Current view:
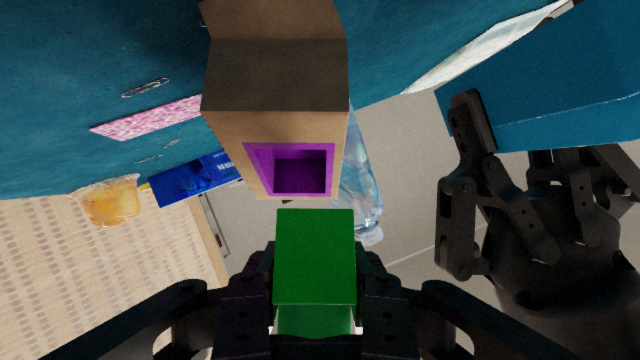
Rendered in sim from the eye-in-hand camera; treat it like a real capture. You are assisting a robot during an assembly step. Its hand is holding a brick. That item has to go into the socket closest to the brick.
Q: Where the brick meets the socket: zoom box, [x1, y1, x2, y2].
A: [120, 0, 480, 360]
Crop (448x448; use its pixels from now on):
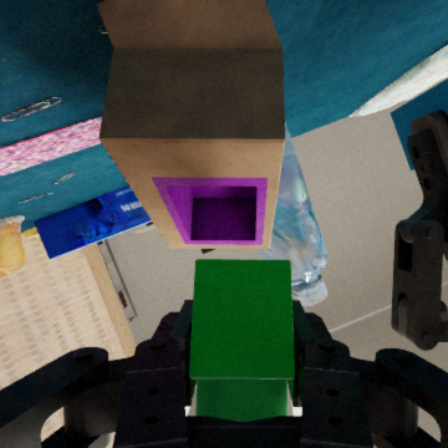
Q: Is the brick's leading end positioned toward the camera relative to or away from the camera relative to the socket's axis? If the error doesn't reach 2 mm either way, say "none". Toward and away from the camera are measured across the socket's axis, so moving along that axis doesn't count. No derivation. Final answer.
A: Toward
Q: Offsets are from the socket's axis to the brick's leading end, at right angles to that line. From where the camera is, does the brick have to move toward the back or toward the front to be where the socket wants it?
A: back
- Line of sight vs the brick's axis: 77.2°
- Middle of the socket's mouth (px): (218, 217)
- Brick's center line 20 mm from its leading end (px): (242, 333)
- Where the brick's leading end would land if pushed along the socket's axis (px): (243, 201)
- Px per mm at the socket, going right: 2.1
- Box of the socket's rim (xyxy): [165, 185, 257, 240]
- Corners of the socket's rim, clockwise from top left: (165, 185), (257, 186), (255, 240), (190, 240)
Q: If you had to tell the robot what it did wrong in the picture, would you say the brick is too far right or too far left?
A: I'd say it's too far right.
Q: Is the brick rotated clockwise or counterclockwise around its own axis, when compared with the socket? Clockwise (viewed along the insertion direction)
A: Clockwise
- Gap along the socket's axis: 34.1 mm
